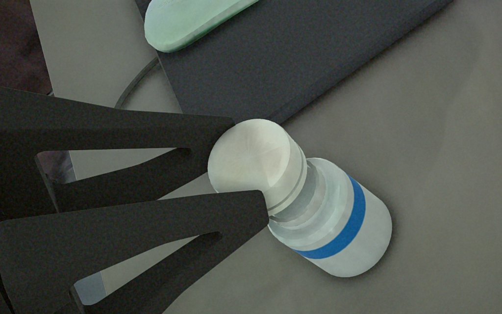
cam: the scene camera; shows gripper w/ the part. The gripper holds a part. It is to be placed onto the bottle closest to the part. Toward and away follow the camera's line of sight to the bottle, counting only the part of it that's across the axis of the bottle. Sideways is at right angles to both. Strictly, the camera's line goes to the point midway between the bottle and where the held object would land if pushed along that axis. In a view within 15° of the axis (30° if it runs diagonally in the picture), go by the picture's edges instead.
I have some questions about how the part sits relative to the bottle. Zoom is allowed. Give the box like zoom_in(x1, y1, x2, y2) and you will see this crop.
zoom_in(200, 100, 350, 250)
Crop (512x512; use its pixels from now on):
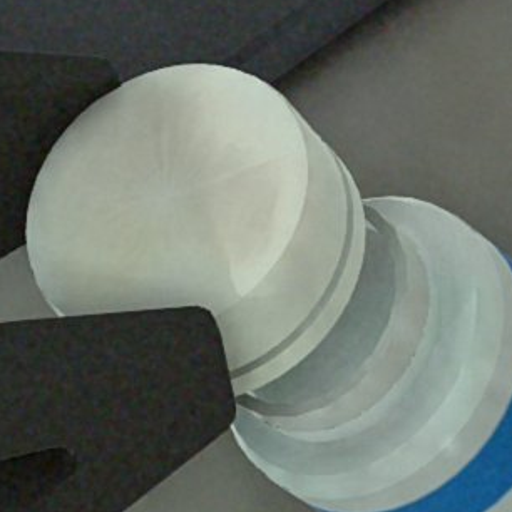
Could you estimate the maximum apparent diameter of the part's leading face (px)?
314
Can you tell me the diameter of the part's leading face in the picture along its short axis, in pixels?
252
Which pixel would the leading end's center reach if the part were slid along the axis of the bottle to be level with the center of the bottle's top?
(271, 299)
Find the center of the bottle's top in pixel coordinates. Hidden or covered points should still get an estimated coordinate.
(305, 306)
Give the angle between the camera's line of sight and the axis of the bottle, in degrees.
41
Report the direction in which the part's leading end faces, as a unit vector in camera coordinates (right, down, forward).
[0.40, 0.45, 0.80]
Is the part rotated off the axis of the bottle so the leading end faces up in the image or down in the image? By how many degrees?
7° down
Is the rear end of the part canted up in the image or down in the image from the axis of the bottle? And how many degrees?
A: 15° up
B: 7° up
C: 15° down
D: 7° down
B
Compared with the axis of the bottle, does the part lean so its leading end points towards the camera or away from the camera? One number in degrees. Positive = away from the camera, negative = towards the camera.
7
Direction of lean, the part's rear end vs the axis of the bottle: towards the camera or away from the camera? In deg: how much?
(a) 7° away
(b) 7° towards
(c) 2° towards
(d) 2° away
b
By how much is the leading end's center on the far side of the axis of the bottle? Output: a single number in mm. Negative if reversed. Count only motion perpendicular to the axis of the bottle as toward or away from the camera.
4
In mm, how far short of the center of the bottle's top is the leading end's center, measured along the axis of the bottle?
9 mm
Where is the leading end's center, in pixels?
(219, 260)
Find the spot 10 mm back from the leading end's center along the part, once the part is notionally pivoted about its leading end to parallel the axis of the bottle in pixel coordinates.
(156, 213)
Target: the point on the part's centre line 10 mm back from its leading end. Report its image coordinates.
(173, 208)
